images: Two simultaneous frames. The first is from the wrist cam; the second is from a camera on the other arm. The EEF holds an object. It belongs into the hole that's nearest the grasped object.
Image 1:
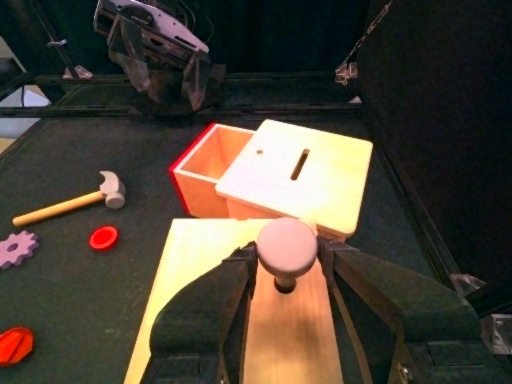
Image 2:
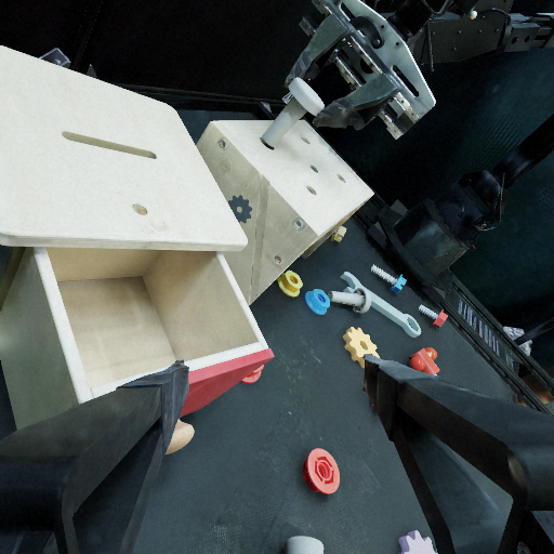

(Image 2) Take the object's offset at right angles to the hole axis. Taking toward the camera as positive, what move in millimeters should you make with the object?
-2.1 mm
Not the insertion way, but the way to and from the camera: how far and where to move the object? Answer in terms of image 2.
2.1 mm farther from the camera
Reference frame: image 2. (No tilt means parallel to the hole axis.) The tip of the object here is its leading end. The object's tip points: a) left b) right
a
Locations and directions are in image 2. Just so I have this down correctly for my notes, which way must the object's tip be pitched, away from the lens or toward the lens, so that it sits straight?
Away
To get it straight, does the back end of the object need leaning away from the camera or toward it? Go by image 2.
Toward the camera
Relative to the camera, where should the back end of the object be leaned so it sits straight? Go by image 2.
Toward the camera
